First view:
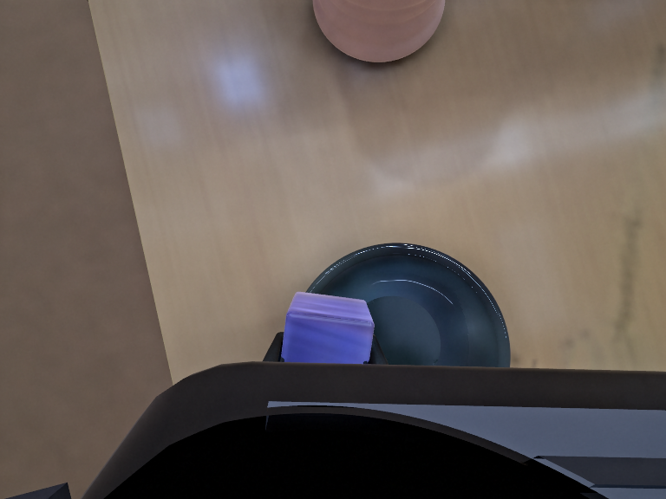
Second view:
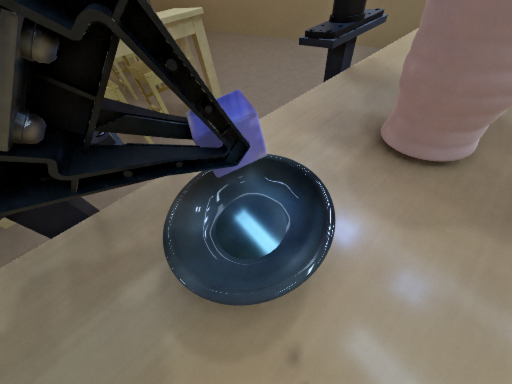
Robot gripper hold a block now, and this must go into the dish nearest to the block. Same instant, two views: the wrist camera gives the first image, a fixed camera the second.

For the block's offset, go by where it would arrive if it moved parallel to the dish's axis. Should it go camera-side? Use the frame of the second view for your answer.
Yes.
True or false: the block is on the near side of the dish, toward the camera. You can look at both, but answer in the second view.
False
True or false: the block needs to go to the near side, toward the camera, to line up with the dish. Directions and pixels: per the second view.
True
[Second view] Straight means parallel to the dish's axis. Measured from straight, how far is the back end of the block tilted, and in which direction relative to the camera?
3°, toward the camera
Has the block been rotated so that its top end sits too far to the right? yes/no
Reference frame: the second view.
no
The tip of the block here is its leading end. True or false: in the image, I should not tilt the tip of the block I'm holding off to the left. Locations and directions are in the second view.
False
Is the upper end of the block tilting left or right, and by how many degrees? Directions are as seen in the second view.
Left, 7 degrees
